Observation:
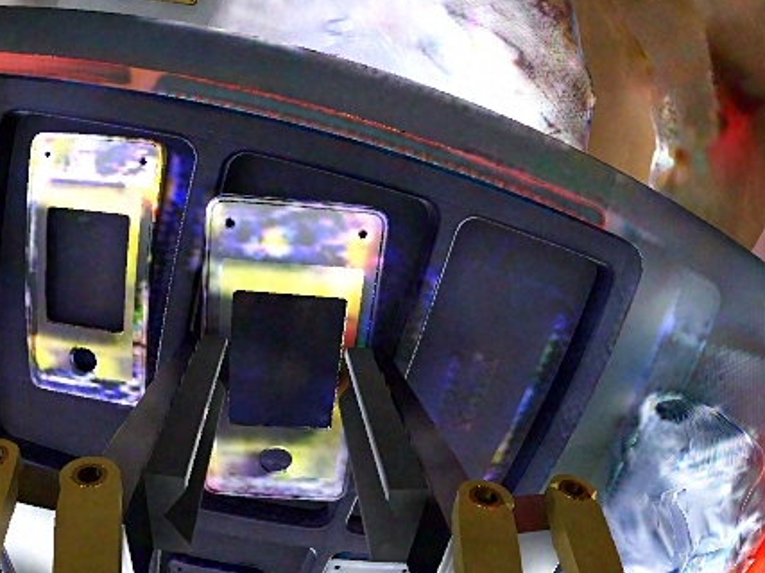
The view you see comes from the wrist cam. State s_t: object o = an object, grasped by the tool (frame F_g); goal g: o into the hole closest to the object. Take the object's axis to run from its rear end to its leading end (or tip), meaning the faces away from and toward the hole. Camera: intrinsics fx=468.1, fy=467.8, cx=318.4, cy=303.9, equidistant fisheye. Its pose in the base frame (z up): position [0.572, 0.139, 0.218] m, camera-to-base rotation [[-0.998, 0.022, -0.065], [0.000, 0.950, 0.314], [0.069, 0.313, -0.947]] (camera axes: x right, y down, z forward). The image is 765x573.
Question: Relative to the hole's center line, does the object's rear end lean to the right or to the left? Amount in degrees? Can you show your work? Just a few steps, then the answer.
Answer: Leading end at (284, 363)
10 mm back along its center line: (284, 376)
If it were straight, that would be at (284, 377)
The difference has a component of 0.2 px to the left
At about 3.33 px/mm, that's 0.2 / 3.33 = 0.1 mm
Its rear end leans asin(0.1 / 10) = 1° that way, so its leading end points to the right
Answer: 1° left

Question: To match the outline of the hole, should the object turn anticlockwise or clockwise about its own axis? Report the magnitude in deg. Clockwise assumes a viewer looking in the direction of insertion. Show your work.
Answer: Across its leading end, its midline runs from (203, 356) to (364, 368)
Matched to the hole, that would run from (204, 344) to (361, 380)
So it's rolled about 9° anticlockwise
Answer: 9° clockwise

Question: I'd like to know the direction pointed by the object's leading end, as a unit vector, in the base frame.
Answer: [-0.01, 0.01, -1.00]

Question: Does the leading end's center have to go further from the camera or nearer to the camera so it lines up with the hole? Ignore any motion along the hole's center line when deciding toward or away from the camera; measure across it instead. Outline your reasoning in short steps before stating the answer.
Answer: Leading end at (284, 363), hole at (283, 376)
Gap along the axis ≈ 18.5 mm
Pushed straight in, it lands at (284, 340)
Its miss has a component of 35.4 px nearer to the camera
Scale that way ≈ 2.5 px/mm
Offset = 35.4 / 2.5 = 14.2 mm
Answer: further

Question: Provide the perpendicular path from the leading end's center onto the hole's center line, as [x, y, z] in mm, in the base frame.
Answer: [0.6, 14.2, 0.0]

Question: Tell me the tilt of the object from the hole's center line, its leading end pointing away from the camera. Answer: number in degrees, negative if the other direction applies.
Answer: 1

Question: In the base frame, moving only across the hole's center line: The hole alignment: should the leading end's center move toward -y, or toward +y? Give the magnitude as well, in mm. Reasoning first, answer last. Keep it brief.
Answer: Move to the right ≈ -0.2 mm, along [-1.00, 0.03, 0.00]
Move further from the camera ≈ 14.2 mm, along [0.03, 1.00, 0.00]
y: -0.2 × 0.03 + 14.2 × 1.0 = 14.2 mm
Answer: 14.2 mm +y

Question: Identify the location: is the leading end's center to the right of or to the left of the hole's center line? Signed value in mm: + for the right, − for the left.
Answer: 0.2
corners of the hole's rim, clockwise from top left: (225, 142), (448, 205), (328, 532), (159, 500)
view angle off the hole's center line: 27°
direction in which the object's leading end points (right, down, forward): [-0.06, -0.30, 0.95]
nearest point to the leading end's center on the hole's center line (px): (283, 401)
